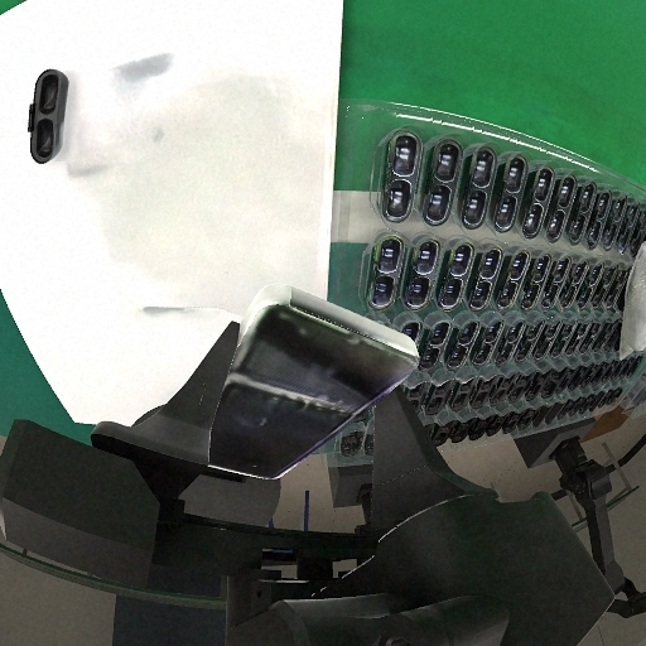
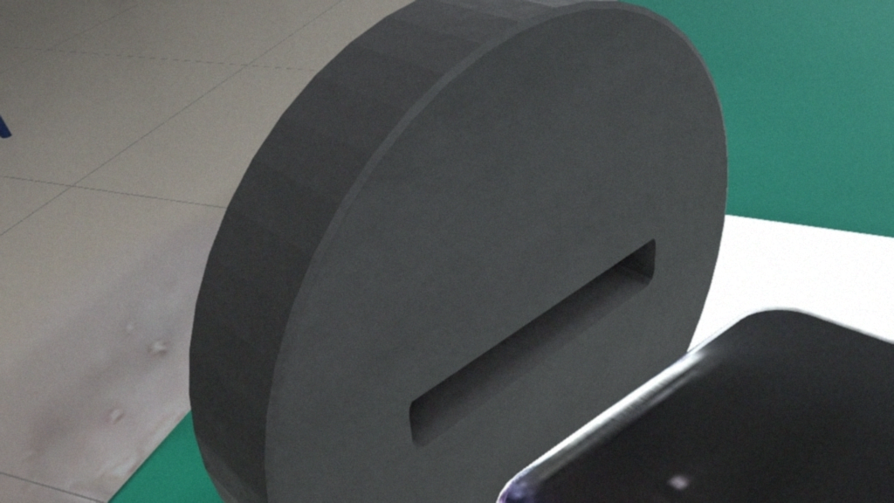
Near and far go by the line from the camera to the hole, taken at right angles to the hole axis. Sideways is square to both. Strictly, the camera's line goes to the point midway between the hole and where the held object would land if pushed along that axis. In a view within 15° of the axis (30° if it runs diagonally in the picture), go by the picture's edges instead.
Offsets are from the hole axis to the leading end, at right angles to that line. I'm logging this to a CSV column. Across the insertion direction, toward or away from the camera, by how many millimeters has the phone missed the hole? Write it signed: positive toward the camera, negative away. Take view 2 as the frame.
18.4
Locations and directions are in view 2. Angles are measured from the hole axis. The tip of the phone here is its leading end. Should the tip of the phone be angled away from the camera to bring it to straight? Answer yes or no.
no
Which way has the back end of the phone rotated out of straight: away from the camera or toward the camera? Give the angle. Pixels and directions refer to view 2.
Toward the camera, 8°
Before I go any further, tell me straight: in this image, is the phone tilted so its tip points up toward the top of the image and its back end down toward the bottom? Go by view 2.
No
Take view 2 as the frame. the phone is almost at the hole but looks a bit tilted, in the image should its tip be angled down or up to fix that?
its tip should be angled up.
